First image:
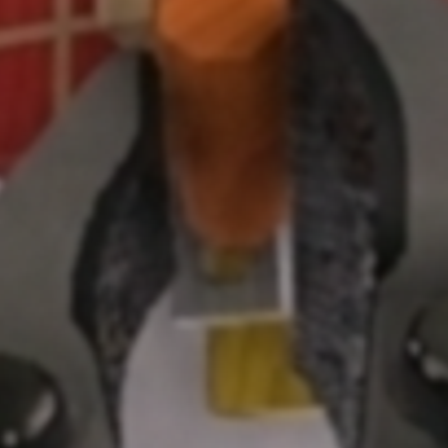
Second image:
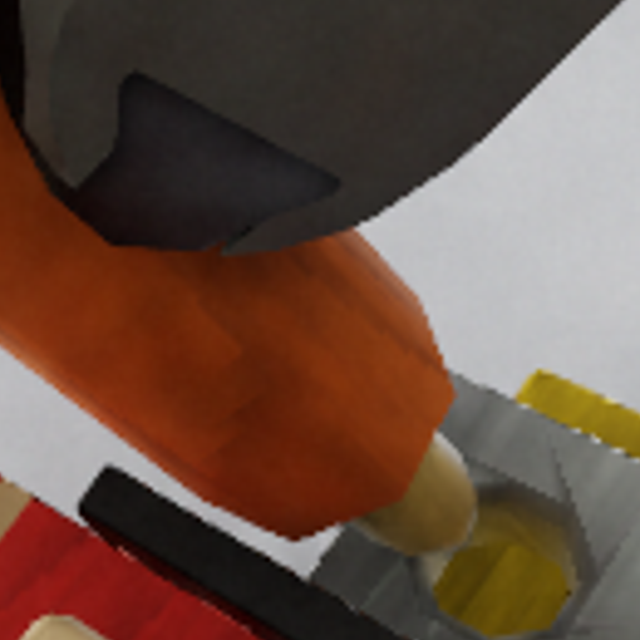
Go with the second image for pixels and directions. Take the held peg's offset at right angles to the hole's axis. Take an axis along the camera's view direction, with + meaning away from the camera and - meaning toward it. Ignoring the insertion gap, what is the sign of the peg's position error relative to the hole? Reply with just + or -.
+
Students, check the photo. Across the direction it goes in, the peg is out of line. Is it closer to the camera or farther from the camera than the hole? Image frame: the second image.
Farther
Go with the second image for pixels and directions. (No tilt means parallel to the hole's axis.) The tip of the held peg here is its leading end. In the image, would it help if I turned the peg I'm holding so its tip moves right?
No
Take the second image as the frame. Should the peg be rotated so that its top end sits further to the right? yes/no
yes
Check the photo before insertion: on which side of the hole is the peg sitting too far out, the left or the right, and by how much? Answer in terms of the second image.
The left, 2.5 mm
